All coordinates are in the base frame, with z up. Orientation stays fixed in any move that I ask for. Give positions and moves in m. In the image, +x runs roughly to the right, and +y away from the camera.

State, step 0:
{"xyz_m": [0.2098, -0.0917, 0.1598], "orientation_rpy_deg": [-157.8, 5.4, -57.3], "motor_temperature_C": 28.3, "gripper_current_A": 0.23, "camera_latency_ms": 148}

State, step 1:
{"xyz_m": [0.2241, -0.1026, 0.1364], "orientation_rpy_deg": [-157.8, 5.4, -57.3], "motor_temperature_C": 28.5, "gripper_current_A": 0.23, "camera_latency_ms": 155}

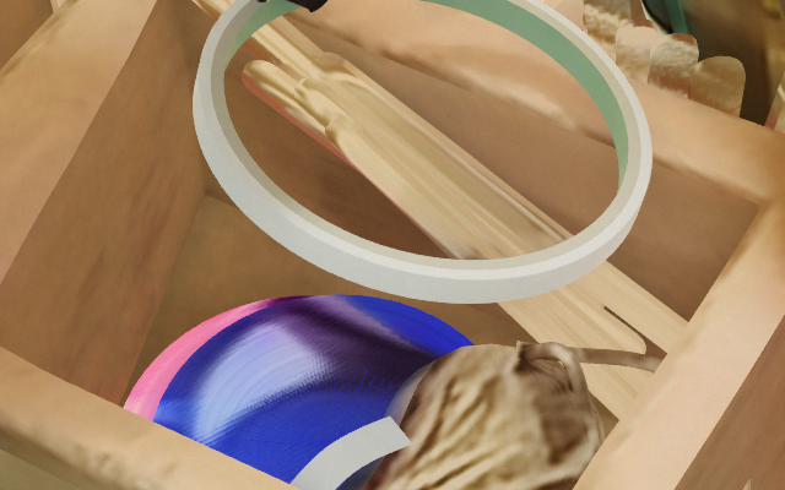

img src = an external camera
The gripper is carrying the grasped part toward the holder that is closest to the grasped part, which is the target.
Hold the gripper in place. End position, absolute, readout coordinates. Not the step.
[0.2241, -0.1026, 0.1364]
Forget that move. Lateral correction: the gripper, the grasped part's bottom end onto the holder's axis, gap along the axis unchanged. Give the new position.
[0.2088, -0.1072, 0.1364]
